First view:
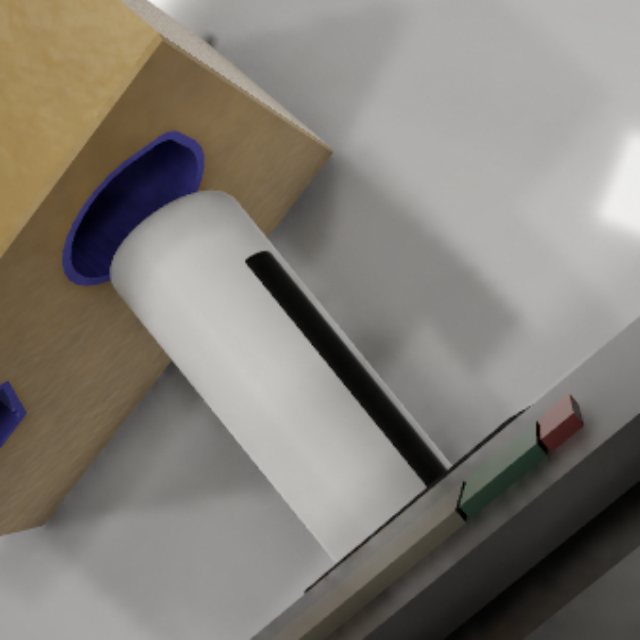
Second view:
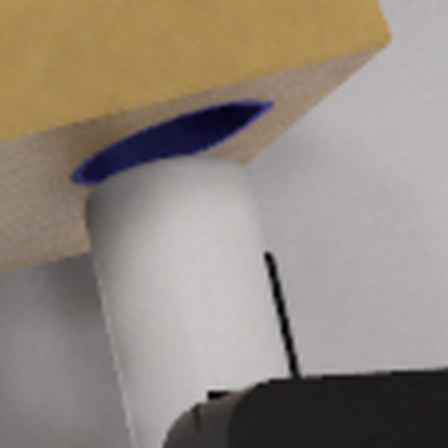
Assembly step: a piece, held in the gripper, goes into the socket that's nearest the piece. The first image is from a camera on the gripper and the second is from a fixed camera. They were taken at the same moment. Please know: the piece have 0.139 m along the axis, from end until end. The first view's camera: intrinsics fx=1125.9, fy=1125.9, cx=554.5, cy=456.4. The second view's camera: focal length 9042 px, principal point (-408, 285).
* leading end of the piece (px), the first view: (167, 233)
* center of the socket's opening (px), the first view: (137, 209)
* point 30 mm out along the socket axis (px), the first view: (341, 383)
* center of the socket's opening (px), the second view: (172, 141)
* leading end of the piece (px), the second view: (163, 180)
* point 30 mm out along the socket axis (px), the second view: (279, 417)
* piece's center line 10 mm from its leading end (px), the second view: (183, 273)
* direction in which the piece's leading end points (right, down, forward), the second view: [-0.18, -0.93, 0.31]
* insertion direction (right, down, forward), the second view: [-0.34, -0.92, 0.22]
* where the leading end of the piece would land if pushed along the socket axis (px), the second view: (153, 154)
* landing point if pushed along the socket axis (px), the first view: (149, 218)
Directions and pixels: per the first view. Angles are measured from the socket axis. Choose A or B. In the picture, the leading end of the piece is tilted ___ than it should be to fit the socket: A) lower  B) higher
B
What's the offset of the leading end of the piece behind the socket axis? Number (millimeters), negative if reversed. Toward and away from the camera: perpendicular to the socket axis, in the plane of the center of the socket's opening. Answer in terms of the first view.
4
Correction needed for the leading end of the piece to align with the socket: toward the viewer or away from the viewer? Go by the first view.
toward
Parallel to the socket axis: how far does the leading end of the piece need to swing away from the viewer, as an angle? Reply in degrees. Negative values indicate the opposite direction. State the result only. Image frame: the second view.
-6.3
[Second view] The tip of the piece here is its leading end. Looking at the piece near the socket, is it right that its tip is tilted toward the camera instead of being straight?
No
